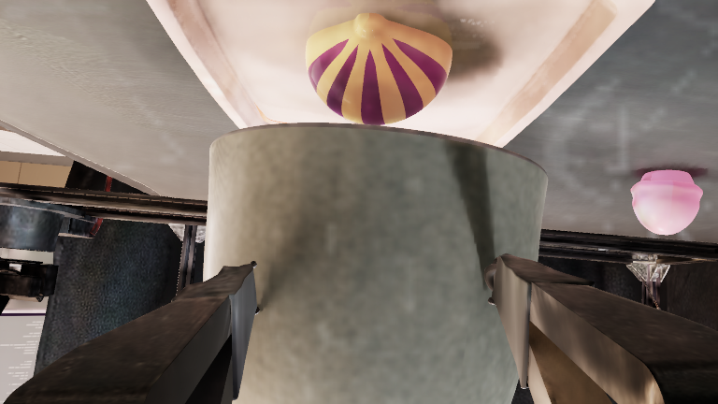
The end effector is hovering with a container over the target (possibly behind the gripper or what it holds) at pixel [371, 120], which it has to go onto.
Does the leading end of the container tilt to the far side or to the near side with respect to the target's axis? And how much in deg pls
near side, 1 deg
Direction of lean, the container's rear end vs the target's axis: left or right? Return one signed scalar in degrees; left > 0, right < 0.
0
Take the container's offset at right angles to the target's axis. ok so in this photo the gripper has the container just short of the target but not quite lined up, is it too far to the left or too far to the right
too far to the right
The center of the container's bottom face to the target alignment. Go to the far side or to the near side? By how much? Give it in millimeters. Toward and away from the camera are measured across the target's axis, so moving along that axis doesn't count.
near side, 3.5 mm
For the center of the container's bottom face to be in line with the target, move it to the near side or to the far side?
near side
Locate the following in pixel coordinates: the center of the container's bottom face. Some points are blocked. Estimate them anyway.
(376, 169)
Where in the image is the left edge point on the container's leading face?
(215, 155)
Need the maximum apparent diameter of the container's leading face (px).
337 px
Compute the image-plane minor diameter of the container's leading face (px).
72 px
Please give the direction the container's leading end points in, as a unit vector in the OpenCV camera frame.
[0.09, -0.99, 0.14]
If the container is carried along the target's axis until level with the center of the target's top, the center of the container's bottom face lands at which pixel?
(380, 124)
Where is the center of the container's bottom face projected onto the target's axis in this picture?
(367, 166)
